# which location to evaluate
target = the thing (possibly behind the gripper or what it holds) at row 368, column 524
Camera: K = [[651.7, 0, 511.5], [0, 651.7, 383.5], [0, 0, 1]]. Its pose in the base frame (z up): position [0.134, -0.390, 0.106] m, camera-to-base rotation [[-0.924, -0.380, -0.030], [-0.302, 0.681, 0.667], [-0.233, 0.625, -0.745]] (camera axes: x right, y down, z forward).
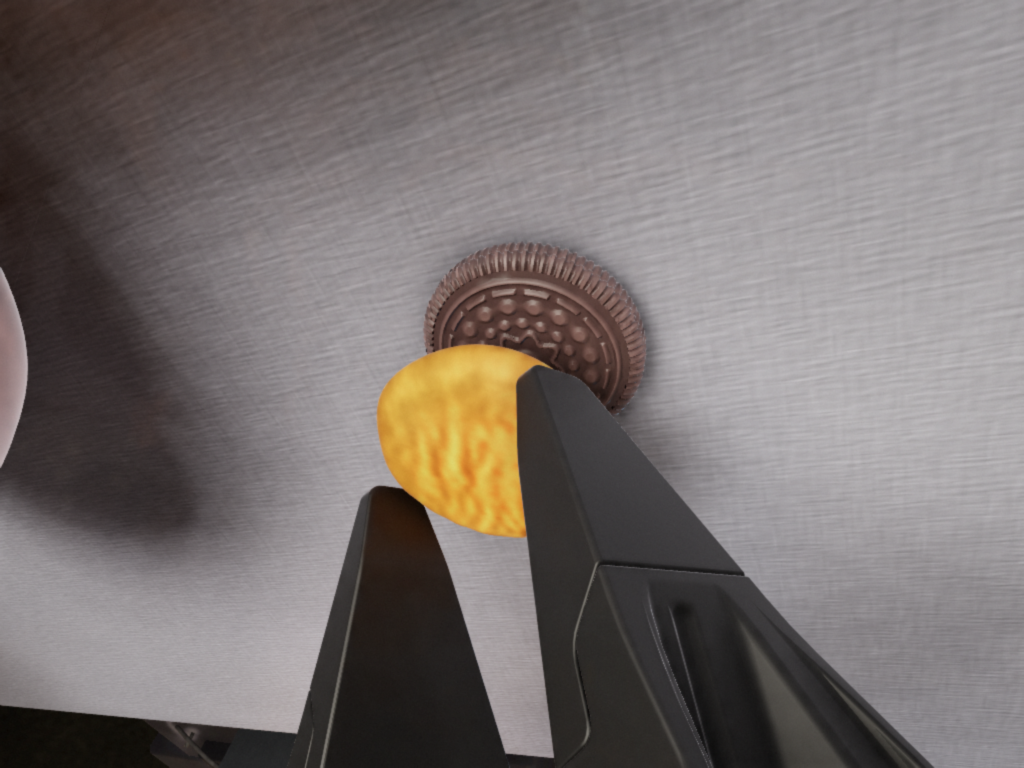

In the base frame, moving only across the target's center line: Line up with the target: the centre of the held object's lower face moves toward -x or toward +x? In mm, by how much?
0.3 mm +x
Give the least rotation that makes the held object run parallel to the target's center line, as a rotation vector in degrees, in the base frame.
[1, -1, 0]
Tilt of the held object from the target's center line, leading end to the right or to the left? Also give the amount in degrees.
1° right
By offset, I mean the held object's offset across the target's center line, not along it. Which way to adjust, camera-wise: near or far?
Near.
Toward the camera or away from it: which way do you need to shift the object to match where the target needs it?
Toward
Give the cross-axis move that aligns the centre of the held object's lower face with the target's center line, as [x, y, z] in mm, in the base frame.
[0.3, -5.1, 0.0]
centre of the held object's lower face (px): [498, 439]
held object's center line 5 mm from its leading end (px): [491, 458]
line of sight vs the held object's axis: 47°
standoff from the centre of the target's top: 15.1 mm
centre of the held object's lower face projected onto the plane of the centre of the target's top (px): [517, 386]
